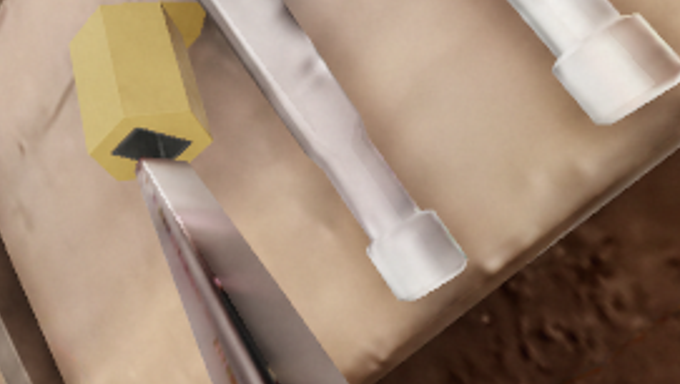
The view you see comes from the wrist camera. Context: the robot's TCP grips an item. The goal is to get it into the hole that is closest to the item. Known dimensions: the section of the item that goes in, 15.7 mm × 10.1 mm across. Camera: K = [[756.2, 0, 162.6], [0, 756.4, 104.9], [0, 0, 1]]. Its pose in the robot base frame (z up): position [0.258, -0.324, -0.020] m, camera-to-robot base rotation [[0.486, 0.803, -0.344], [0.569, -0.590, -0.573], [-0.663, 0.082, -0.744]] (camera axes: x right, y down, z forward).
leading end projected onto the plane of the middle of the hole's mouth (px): [156, 149]
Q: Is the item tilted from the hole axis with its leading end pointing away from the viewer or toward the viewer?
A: away
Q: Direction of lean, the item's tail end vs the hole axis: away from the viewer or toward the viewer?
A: toward
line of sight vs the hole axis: 56°
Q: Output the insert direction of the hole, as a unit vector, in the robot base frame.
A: [-0.93, 0.00, -0.38]
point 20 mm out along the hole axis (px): [166, 211]
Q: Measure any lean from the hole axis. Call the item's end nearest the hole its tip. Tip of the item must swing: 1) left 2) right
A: 2
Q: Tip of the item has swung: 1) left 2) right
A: 1
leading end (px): [160, 164]
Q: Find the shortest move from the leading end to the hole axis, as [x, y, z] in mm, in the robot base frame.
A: [-0.7, 0.3, 1.7]
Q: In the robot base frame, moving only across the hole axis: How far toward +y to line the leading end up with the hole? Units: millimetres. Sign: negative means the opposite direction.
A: 0.3
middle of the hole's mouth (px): [151, 147]
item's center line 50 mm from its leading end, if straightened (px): [203, 343]
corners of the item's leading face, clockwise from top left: [138, 154], [188, 158], [181, 174], [131, 170]
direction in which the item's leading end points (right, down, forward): [-0.32, -0.55, 0.77]
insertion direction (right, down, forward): [-0.20, -0.77, 0.60]
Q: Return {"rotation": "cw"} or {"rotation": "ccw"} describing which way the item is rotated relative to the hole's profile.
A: {"rotation": "ccw"}
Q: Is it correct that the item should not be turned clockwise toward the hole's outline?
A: No
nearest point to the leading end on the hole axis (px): [155, 162]
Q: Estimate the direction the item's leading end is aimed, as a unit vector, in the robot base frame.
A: [-0.86, -0.30, -0.40]
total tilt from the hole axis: 18°
